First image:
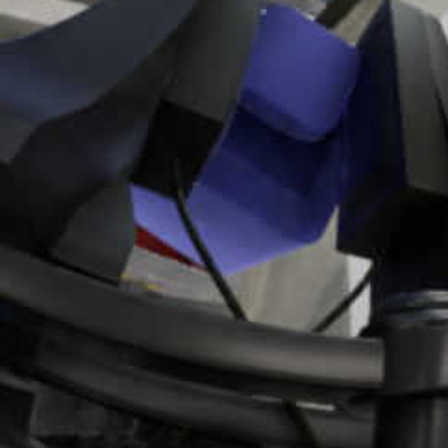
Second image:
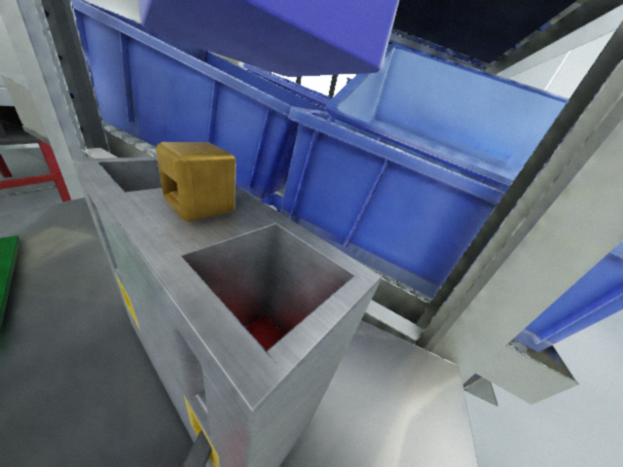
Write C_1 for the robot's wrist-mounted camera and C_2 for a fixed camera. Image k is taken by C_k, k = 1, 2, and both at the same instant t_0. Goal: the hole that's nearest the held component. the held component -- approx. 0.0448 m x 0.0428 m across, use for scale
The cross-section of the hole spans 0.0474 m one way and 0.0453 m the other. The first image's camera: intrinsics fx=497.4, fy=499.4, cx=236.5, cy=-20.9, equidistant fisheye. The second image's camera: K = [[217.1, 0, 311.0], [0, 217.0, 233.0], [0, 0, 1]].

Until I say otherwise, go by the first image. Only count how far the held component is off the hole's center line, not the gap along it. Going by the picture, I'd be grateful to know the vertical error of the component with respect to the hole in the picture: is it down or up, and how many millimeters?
Down, 1.4 mm

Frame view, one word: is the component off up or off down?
down

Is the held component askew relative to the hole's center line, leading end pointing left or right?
Right

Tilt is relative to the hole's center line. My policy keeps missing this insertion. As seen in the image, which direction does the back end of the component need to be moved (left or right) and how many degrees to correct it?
Right, 3 degrees

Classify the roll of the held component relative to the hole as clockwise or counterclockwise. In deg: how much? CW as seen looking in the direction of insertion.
Clockwise, 14 deg

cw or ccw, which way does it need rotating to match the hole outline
ccw

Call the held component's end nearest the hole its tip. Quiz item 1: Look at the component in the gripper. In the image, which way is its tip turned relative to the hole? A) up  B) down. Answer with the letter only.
B
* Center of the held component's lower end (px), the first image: [201, 190]
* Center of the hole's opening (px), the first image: [189, 213]
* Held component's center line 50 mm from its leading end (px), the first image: [244, 137]
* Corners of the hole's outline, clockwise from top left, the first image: [157, 149], [251, 187], [223, 277], [121, 239]
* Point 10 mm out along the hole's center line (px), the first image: [194, 210]
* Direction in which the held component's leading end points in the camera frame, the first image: [-0.26, 0.61, 0.75]
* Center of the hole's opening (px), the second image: [272, 266]
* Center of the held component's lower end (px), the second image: [258, 49]
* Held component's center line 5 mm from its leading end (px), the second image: [259, 22]
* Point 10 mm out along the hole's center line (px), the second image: [275, 244]
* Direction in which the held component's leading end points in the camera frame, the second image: [-0.18, 0.88, 0.44]
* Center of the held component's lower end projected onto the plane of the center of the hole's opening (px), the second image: [247, 257]
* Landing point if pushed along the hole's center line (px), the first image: [165, 215]
